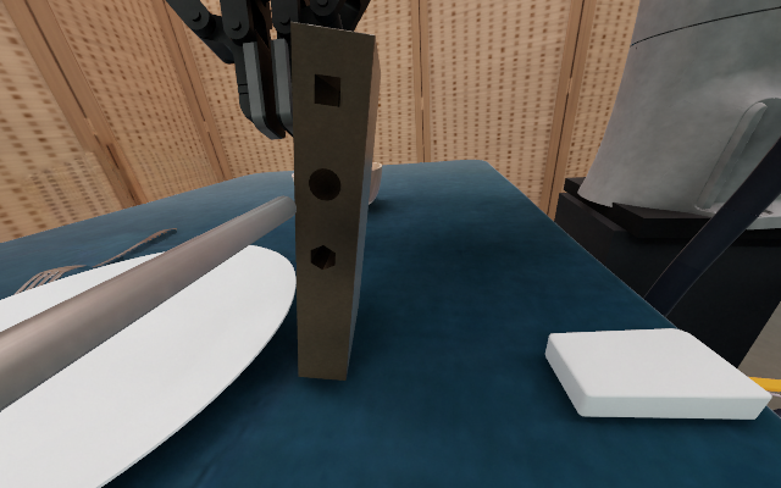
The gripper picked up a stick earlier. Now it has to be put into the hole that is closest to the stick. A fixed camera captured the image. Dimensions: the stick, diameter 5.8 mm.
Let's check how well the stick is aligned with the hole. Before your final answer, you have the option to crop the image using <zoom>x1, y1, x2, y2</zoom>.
<zoom>170, 100, 340, 270</zoom>
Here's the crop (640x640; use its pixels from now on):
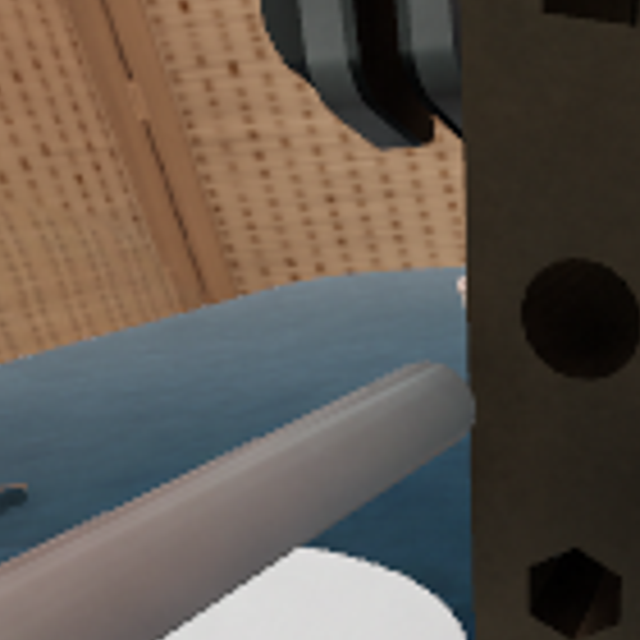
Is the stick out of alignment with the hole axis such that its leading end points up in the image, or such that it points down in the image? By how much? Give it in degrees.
0 degrees
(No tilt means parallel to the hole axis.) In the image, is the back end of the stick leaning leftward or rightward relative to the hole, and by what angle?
Leftward, 7°
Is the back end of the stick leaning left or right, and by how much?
Left, 7°
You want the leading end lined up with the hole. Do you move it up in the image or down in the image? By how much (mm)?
up, 3 mm
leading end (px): (439, 400)
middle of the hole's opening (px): (581, 320)
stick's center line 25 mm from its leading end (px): (182, 548)
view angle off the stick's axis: 32 degrees
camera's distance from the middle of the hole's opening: 8.5 cm
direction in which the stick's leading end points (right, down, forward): [0.12, -0.41, 0.90]
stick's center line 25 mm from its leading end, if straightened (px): (249, 550)
